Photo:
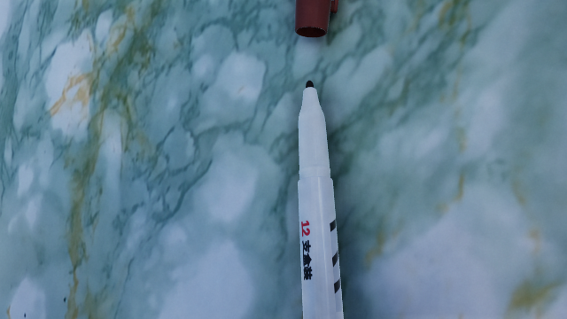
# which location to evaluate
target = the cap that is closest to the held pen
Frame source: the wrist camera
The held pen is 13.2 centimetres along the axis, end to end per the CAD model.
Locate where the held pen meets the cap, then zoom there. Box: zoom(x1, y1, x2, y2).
zoom(190, 0, 410, 220)
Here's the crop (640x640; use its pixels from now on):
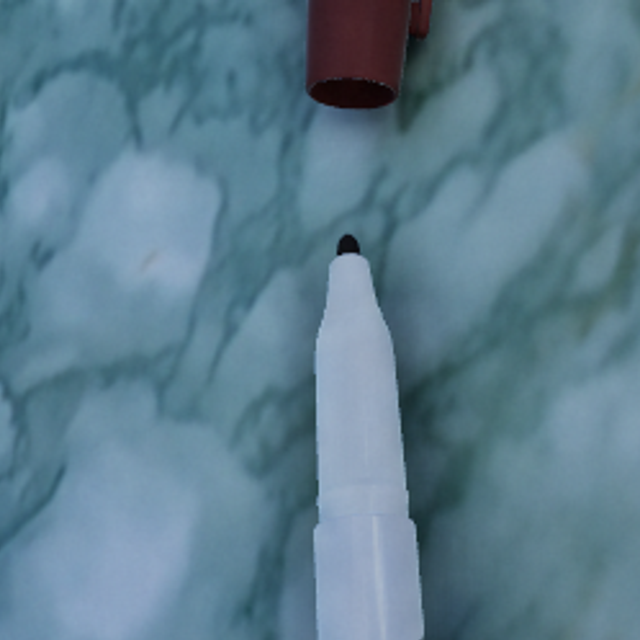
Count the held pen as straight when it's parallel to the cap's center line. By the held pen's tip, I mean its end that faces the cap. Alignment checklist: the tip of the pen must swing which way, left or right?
right
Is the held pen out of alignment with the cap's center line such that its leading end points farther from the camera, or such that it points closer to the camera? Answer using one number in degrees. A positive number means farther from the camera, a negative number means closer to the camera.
18
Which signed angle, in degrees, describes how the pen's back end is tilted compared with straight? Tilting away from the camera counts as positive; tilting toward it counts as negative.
-18°
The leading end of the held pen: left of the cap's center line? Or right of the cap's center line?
Right
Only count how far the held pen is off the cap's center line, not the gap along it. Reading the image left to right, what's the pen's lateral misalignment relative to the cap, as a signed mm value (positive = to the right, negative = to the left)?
+0.6 mm
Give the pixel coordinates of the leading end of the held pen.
(347, 234)
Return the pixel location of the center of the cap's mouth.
(352, 94)
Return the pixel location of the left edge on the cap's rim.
(310, 91)
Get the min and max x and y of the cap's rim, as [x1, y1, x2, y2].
[310, 78, 394, 108]
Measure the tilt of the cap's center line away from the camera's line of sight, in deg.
71
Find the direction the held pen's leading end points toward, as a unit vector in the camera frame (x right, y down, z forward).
[-0.03, -0.95, 0.32]
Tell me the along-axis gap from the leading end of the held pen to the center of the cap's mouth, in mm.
16.2
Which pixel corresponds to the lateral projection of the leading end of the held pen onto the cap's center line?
(341, 240)
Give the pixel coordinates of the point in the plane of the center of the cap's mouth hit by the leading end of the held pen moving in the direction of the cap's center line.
(358, 85)
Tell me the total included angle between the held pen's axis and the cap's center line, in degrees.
19
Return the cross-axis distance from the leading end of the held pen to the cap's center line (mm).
2.9
